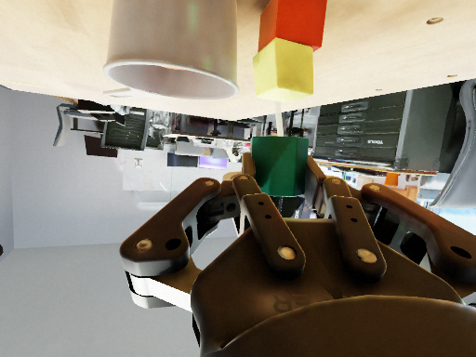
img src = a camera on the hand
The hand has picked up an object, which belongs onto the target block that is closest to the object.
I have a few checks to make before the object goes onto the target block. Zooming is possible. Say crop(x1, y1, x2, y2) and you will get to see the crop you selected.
crop(210, 40, 370, 200)
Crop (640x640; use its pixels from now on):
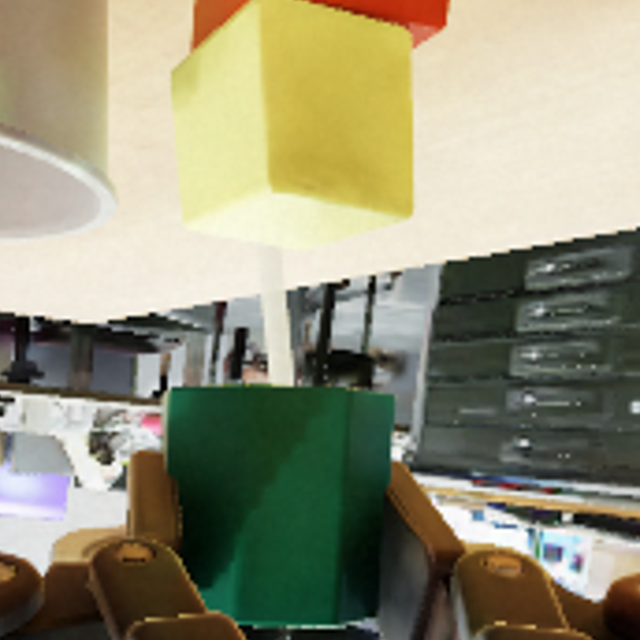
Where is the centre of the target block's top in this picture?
(290, 227)
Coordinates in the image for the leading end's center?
(274, 393)
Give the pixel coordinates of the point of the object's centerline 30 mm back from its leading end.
(265, 565)
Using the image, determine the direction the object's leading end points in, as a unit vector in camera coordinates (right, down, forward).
[0.03, -0.99, -0.10]
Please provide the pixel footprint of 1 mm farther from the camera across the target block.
1.3
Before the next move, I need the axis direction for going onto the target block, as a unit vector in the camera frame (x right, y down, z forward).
[0.08, -0.99, -0.13]
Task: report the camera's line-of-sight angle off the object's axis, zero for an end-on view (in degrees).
86°
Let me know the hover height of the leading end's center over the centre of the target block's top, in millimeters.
29.5 mm
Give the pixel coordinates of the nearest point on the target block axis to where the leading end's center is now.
(272, 395)
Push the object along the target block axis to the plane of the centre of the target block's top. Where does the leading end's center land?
(292, 215)
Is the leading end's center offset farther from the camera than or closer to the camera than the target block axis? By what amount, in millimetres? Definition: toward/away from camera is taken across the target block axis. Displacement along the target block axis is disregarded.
Unclear from this view: probably between 10.0 mm closer and 2.0 mm farther. I'd look again from closer, or from another side.
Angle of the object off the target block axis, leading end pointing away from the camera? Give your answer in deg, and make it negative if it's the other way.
+1
